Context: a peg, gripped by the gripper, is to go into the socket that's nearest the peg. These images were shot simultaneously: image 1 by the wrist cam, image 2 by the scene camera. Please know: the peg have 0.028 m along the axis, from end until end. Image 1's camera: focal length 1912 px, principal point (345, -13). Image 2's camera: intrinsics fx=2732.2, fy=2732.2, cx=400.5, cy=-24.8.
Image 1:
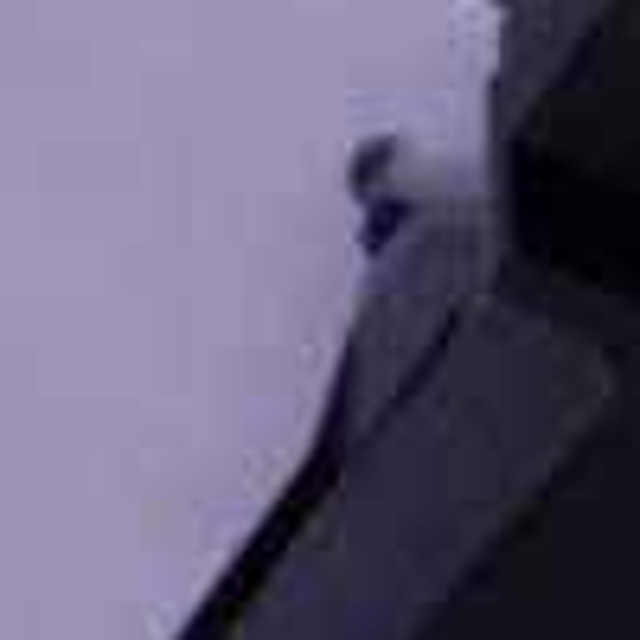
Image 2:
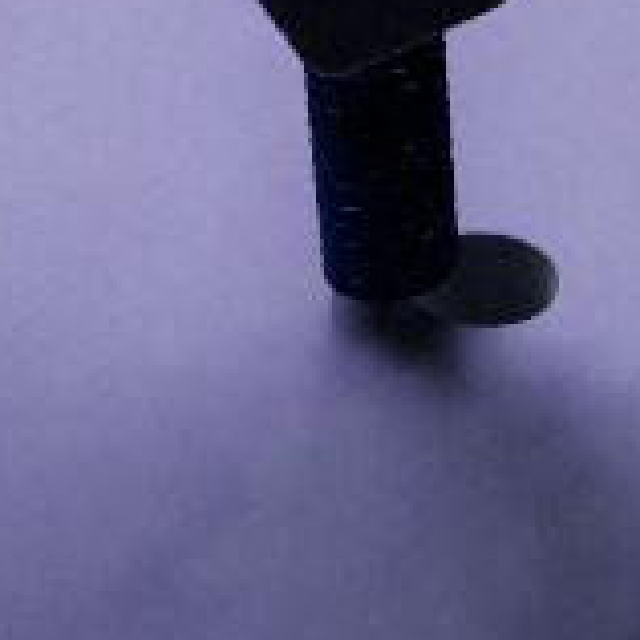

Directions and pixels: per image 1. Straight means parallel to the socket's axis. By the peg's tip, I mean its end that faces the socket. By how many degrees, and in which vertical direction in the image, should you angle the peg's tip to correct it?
4.4° down
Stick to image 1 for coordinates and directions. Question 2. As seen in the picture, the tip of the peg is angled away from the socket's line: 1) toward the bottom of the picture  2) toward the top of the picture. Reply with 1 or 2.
2
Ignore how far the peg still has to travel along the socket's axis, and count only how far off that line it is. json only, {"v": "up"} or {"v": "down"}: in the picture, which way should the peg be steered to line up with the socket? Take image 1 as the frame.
{"v": "up"}
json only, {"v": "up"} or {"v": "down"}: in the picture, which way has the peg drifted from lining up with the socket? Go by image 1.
{"v": "down"}
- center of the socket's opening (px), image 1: (387, 175)
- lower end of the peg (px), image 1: (393, 231)
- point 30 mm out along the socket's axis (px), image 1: (471, 247)
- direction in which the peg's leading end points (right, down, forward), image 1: [-0.23, -0.21, 0.95]
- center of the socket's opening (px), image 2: (482, 277)
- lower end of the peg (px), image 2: (390, 263)
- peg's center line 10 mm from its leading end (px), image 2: (379, 119)
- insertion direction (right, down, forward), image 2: [-0.02, 0.86, 0.51]
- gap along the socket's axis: 2.5 mm
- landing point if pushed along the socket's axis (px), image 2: (390, 297)
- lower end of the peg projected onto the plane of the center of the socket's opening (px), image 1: (387, 225)
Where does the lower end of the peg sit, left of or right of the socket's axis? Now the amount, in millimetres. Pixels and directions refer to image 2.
left, 5.4 mm
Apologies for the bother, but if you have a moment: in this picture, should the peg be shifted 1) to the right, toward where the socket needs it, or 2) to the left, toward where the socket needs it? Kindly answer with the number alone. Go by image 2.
1
